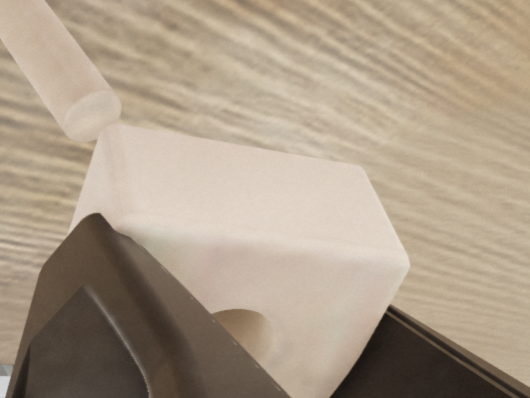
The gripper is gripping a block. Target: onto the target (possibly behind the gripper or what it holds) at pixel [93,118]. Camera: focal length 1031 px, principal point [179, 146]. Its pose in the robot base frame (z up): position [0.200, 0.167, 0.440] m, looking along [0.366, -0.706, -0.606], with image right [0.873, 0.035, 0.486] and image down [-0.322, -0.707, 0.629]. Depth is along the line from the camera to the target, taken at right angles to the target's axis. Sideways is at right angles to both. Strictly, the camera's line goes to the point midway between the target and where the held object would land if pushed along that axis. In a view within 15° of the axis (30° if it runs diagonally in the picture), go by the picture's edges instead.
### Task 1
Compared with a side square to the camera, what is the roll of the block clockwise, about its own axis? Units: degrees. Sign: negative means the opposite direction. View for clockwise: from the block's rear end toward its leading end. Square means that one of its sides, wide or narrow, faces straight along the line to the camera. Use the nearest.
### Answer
30
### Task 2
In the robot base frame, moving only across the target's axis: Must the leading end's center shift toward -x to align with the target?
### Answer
No
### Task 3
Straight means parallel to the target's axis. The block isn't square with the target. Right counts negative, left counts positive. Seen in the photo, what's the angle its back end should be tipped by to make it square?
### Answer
-14°
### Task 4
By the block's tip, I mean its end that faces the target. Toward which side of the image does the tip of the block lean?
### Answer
Right
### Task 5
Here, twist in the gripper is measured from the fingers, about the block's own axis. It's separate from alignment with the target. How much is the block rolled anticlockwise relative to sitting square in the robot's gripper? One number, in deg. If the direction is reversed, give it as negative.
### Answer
10
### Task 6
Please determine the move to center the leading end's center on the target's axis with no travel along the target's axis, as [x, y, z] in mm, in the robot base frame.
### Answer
[1.6, -6.7, 0.0]
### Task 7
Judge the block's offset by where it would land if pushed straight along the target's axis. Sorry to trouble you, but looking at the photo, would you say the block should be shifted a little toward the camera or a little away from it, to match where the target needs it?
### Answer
away
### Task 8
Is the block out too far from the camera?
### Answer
No
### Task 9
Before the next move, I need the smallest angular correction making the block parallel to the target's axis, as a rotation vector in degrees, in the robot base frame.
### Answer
[9, 20, 0]
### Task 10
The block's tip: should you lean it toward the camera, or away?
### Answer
toward
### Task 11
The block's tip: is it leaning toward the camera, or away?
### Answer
away
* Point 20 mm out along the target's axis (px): [164, 218]
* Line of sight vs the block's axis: 43 degrees
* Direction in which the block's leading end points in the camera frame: [-0.16, -0.58, 0.80]
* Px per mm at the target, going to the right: 7.4
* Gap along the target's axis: 30.5 mm
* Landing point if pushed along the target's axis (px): [81, 84]
